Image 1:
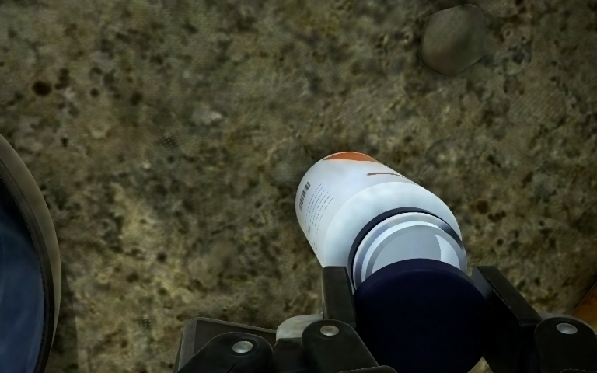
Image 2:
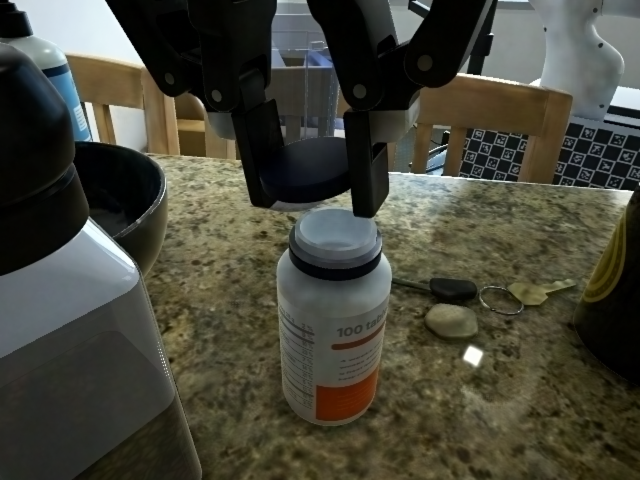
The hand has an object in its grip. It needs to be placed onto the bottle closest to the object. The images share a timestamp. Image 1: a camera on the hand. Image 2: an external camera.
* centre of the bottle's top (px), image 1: (416, 275)
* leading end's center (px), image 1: (415, 320)
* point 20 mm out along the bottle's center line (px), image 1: (440, 301)
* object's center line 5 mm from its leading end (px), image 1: (418, 330)
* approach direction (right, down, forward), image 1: [-0.14, -0.21, 0.97]
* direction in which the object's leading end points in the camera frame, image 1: [0.00, -0.34, 0.94]
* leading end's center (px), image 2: (313, 174)
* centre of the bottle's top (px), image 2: (336, 226)
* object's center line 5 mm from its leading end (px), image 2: (311, 162)
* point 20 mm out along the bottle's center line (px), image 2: (338, 181)
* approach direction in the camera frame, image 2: [-0.02, 0.83, 0.56]
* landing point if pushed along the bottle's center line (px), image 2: (313, 226)
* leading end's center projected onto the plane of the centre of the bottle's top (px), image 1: (390, 288)
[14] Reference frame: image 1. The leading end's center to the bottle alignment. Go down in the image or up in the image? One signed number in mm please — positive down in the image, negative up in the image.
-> -4
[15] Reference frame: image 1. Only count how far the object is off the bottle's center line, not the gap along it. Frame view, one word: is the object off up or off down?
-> down
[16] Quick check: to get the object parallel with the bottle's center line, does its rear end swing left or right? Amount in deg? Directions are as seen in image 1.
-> 8 degrees right
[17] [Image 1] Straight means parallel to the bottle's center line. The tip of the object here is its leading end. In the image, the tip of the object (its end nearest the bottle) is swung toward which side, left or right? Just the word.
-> right
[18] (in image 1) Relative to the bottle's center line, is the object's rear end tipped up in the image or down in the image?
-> down
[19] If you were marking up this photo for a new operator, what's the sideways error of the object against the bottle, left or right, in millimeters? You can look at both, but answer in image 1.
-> Left, 8 mm
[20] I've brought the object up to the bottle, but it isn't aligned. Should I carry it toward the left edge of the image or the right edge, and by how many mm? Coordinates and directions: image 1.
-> The right edge, 8 mm
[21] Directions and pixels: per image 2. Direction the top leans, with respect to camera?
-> Toward the camera.
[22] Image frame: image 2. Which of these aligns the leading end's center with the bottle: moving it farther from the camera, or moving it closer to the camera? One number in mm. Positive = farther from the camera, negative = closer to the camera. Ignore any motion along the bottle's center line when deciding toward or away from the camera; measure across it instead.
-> 0
